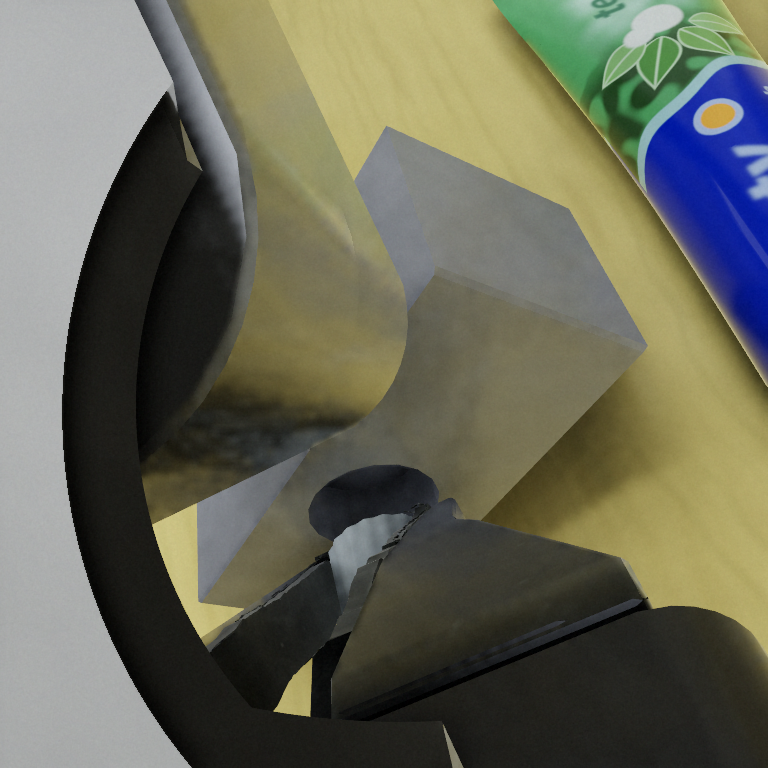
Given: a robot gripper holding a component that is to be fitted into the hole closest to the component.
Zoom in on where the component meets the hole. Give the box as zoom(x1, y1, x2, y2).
zoom(290, 410, 530, 650)
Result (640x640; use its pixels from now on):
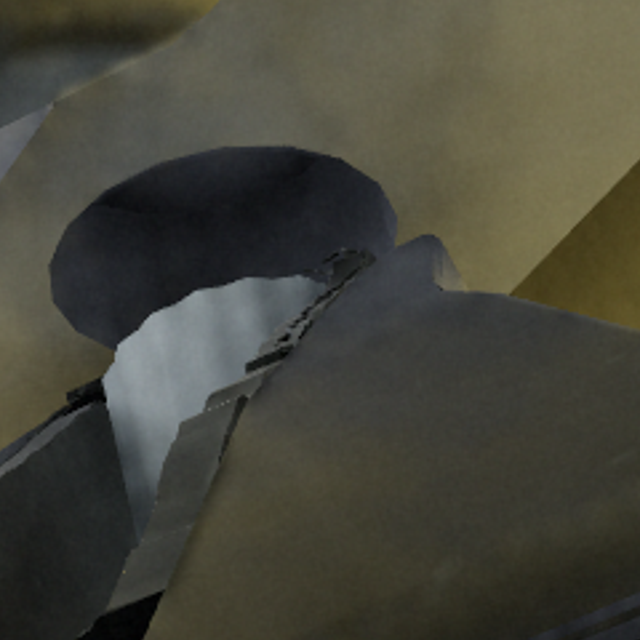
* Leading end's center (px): (248, 366)
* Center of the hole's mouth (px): (224, 259)
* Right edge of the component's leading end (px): (393, 334)
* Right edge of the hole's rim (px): (398, 223)
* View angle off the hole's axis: 54.3°
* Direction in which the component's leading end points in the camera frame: [-0.17, -0.66, 0.73]
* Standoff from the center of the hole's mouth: 4.5 mm
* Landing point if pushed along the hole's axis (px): (235, 303)
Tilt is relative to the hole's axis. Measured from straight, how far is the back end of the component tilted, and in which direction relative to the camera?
3.0°, toward the camera
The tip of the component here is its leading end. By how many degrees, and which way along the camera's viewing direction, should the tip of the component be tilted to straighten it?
3.0° toward the camera
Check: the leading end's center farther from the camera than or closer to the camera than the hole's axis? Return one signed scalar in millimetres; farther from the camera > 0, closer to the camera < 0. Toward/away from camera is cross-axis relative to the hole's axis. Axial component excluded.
4.6
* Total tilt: 3.1°
